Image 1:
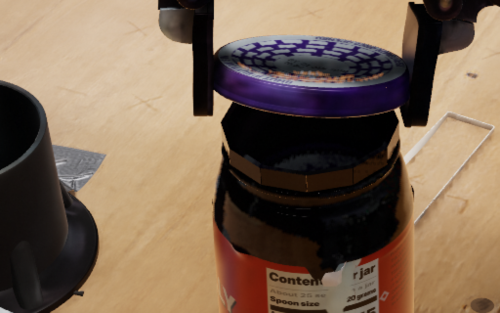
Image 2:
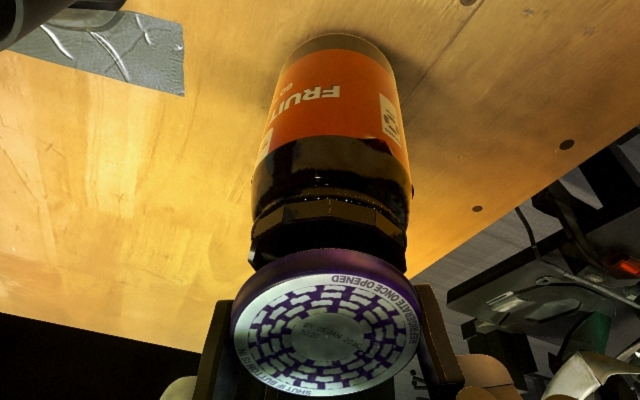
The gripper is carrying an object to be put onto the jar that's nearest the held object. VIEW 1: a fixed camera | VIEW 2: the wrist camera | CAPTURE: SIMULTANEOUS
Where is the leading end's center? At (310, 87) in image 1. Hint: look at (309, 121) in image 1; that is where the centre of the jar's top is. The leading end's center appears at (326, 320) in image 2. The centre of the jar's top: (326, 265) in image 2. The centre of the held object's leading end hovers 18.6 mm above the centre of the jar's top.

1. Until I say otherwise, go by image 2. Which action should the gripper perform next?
Swing the object's back end 5° to the left and 18° away from the viewer, pivoting on its leading end. Move the object 0.8 mm to the left and 6.5 mm toward the viewer. Then slide it straight on.
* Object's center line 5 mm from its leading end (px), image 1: (311, 72)
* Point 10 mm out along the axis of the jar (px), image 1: (309, 97)
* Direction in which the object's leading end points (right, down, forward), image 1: [-0.06, 0.94, 0.33]
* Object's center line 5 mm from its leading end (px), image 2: (326, 332)
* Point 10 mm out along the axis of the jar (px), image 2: (325, 290)
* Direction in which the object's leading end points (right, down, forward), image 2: [-0.03, -0.51, 0.86]
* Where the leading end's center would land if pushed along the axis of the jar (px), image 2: (328, 274)
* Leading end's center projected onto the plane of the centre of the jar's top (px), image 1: (311, 132)
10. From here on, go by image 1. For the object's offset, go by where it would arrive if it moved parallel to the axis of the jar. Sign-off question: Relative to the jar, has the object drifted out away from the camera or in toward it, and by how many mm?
In toward the camera, 6.6 mm
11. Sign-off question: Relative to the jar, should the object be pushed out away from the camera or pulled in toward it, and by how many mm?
Out away from the camera, 6.6 mm
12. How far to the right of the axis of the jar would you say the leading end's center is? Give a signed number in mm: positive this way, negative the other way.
+0.5
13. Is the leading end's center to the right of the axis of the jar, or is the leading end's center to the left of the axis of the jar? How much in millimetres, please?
Right, 0.5 mm
